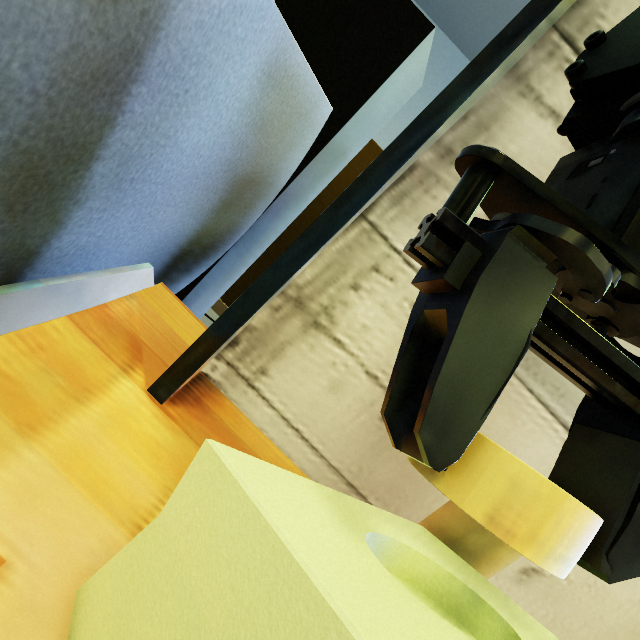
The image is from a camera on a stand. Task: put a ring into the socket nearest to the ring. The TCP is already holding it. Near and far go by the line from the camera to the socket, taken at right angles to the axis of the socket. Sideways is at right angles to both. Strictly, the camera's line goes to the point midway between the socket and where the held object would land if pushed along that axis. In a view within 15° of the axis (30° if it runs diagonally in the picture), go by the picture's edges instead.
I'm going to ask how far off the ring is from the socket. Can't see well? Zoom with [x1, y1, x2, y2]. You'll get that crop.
[280, 310, 610, 640]
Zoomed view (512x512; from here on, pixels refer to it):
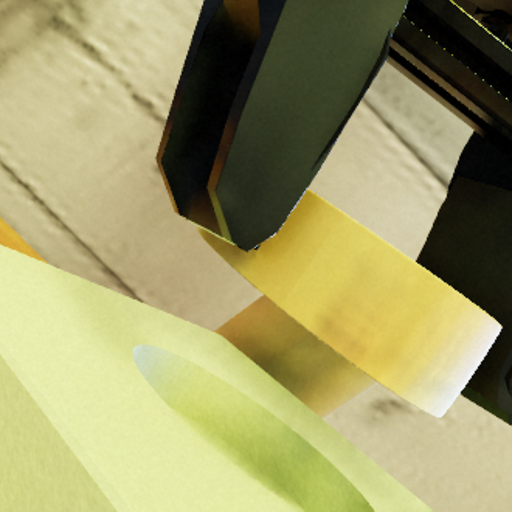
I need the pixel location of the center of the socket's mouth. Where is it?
[250, 430]
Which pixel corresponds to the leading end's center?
[309, 312]
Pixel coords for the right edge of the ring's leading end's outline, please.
[440, 414]
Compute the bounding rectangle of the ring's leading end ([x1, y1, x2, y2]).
[196, 227, 441, 418]
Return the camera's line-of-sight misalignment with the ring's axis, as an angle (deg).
85°
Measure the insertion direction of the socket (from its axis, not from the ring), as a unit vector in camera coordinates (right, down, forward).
[-0.51, 0.85, -0.10]
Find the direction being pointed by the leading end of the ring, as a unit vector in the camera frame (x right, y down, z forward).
[-0.58, 0.82, -0.03]
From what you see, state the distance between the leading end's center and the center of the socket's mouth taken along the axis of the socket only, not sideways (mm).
20 mm
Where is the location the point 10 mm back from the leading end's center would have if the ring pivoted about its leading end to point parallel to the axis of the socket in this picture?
[340, 254]
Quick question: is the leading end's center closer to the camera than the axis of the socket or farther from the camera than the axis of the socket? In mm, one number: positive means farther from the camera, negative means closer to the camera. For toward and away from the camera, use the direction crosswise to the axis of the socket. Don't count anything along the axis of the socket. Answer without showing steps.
-5
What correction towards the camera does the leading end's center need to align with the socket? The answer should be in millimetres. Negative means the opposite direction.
-5
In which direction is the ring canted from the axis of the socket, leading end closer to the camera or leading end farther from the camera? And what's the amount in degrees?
farther, 2°
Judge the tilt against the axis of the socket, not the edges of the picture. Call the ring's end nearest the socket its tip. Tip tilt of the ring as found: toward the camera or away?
As found, the tip is tilted 2° away from the camera.
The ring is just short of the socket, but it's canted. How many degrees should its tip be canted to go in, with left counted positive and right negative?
-6°
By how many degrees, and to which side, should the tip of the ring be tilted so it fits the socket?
6° to the right
